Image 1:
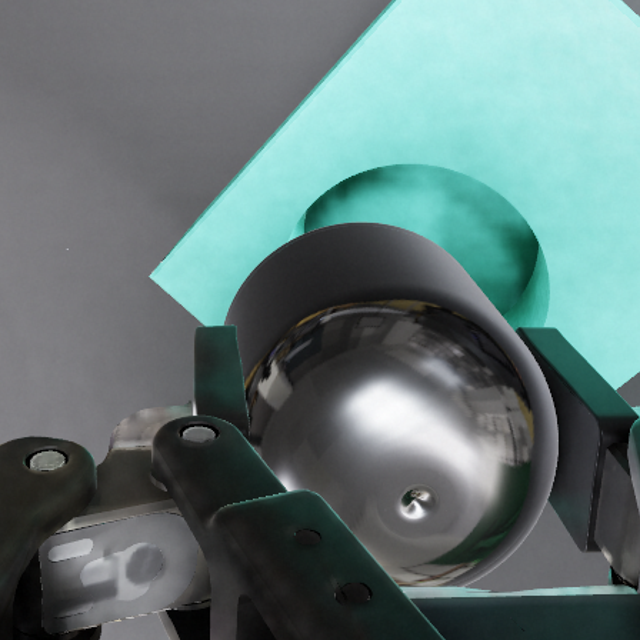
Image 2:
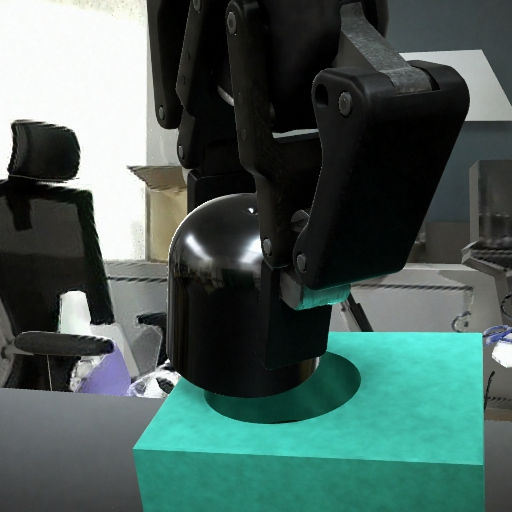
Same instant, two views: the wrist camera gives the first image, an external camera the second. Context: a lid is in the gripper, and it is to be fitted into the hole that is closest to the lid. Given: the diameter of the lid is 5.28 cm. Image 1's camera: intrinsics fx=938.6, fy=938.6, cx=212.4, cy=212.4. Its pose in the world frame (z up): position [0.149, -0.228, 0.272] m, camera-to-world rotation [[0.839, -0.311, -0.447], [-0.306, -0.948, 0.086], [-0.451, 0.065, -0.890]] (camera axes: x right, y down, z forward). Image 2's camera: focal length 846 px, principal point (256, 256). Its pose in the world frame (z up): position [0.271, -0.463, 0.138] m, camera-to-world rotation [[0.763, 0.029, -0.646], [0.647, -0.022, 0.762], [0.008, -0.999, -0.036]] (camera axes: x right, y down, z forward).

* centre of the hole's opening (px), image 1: (410, 291)
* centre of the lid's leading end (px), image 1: (354, 350)
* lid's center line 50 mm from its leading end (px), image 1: (412, 493)
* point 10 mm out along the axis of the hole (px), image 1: (407, 311)
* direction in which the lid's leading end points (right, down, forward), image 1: [-0.02, -0.27, 0.96]
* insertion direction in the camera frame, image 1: [0.25, -0.31, 0.92]
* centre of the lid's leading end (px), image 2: (243, 346)
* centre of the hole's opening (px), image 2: (281, 382)
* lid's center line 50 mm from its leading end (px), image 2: (252, 218)
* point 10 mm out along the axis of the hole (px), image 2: (279, 356)
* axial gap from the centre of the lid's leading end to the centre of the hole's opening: 12.6 mm
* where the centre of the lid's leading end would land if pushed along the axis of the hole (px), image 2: (247, 379)
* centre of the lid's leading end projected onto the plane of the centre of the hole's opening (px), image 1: (361, 323)
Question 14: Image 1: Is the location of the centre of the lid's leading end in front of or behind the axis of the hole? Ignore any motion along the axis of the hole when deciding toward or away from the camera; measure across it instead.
behind
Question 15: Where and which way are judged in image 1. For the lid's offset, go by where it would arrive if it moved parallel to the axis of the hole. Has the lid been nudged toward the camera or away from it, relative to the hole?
Away from it
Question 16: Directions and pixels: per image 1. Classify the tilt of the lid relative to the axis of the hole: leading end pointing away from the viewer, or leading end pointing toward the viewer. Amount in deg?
away, 5°
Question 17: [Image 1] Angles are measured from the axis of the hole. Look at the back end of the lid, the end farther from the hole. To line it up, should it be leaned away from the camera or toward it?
Away
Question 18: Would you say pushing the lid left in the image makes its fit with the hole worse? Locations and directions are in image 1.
Yes
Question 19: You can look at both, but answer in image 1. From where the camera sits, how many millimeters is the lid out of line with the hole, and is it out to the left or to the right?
8.4 mm, to the left
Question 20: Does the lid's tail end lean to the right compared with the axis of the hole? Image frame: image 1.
yes
